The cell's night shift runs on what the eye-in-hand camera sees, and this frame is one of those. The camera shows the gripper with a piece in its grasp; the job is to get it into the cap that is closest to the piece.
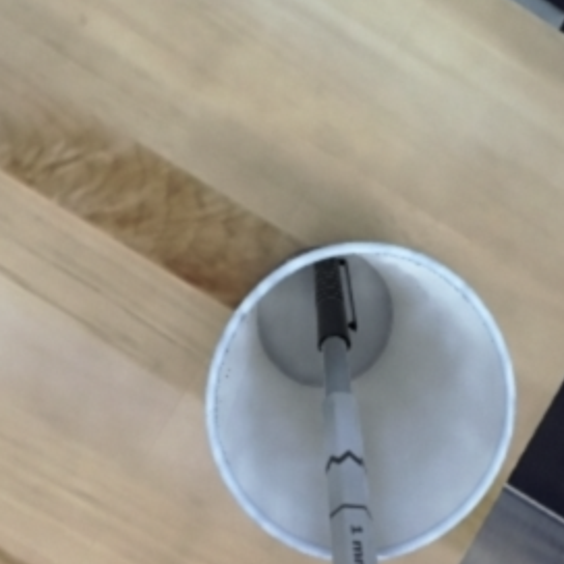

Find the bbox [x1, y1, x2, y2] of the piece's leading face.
[321, 336, 346, 355]
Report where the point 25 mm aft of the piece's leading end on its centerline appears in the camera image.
(339, 400)
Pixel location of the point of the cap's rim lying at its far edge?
(335, 355)
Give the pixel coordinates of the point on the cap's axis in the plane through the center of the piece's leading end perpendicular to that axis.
(335, 351)
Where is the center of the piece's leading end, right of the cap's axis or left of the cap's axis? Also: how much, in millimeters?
0 mm
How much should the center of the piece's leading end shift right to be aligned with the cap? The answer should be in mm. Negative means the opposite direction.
0
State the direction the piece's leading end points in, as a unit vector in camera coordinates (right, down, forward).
[-0.02, -0.40, 0.91]
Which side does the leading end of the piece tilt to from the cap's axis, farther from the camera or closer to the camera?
farther
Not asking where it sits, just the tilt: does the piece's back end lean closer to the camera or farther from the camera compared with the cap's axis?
closer
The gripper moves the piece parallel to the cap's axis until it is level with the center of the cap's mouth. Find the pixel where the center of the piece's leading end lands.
(333, 340)
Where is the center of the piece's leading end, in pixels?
(333, 346)
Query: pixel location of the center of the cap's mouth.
(334, 346)
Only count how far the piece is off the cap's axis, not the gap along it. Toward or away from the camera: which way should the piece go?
Away from the camera
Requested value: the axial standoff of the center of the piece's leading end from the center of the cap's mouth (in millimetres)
3
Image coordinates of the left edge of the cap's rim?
(320, 347)
